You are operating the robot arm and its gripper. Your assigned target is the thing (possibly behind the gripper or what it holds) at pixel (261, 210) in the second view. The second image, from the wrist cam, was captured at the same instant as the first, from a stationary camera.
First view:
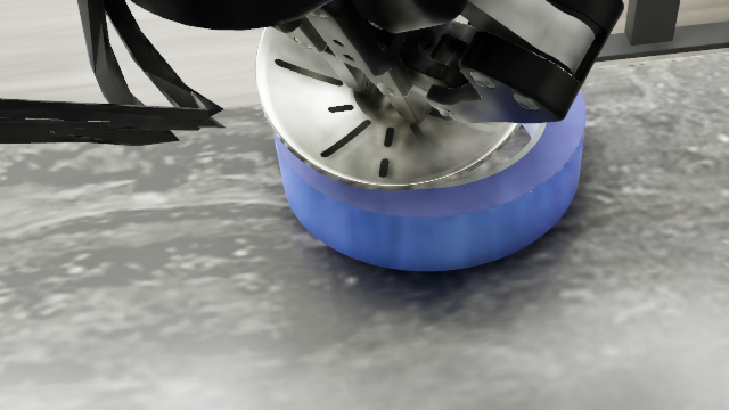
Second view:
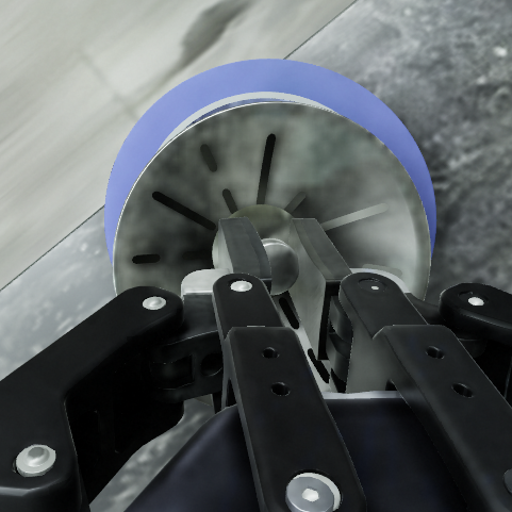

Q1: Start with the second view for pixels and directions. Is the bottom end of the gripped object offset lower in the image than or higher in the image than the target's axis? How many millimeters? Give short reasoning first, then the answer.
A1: Lower end at (259, 250), target at (261, 210)
Gap along the axis ≈ 16.9 mm
Pushed straight in, it lands at (259, 256)
Its miss has a component of 46.3 px down in the image
Scale that way ≈ 3.09 px/mm
Offset = 46.3 / 3.09 = 15.0 mm
=> Lower, 15.0 mm
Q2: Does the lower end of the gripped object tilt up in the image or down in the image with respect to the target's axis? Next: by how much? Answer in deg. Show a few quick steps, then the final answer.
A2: Lower end at (259, 250)
20 mm back along its center line: (275, 265)
If it were straight, that would be at (258, 242)
The difference has a component of 23.4 px down in the image
At about 3.85 px/mm, that's 23.4 / 3.85 = 6.1 mm
Its back end leans asin(6.1 / 20) = 18° that way, so its lower end points up in the image
=> Up, 18°
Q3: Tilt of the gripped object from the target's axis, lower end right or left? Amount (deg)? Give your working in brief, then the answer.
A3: Lower end at (259, 250)
20 mm back along its center line: (275, 265)
If it were straight, that would be at (258, 242)
The difference has a component of 15.8 px right
At about 3.93 px/mm, that's 15.8 / 3.93 = 4.0 mm
Its back end leans asin(4.0 / 20) = 12° that way, so its lower end points left
=> Left, 12°
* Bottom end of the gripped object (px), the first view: (397, 88)
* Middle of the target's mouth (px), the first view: (426, 105)
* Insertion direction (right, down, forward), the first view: [0.08, 0.70, 0.71]
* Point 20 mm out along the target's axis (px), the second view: (261, 198)
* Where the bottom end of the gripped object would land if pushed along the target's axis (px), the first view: (400, 129)
